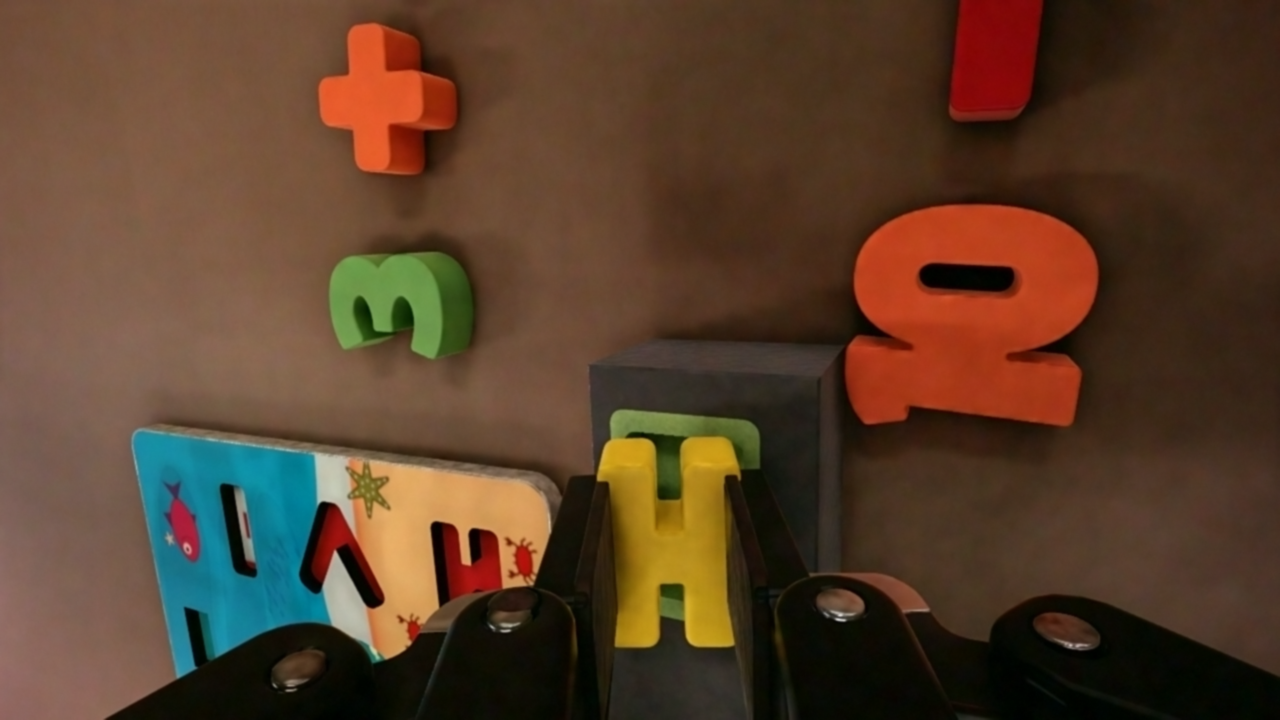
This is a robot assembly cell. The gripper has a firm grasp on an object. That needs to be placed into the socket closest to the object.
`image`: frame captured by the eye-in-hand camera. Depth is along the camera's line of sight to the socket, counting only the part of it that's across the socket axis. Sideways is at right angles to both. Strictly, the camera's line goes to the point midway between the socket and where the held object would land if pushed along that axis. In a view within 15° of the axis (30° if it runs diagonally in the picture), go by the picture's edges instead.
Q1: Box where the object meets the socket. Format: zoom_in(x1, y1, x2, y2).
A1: zoom_in(550, 330, 880, 660)
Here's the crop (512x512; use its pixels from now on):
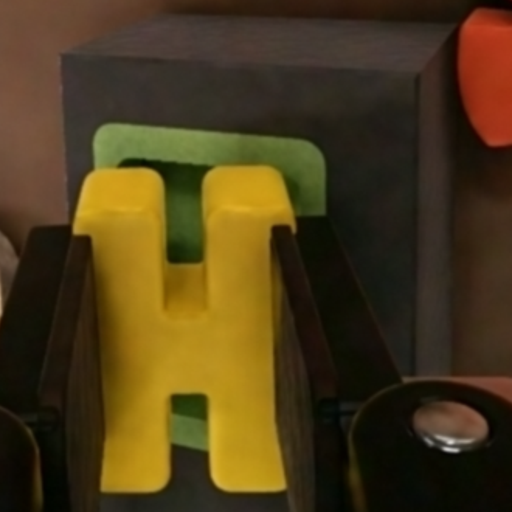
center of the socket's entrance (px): (207, 296)
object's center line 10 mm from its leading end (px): (187, 342)
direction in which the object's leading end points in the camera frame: [0.03, -0.21, 0.98]
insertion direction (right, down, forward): [0.41, -0.19, 0.89]
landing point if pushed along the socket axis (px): (204, 279)
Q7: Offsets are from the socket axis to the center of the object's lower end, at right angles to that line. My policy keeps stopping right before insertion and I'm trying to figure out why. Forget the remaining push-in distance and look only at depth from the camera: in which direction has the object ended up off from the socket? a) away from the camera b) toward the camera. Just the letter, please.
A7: b
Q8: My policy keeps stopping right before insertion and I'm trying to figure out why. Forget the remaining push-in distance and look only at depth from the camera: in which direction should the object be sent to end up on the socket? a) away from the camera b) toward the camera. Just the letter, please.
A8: a
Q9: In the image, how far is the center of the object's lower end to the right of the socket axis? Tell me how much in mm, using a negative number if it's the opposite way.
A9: -2
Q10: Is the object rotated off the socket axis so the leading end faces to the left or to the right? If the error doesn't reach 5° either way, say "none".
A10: left
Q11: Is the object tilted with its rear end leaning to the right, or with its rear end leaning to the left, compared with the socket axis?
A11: right
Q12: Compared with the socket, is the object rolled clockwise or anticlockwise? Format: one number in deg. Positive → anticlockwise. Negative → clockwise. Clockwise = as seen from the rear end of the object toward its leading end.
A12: -1
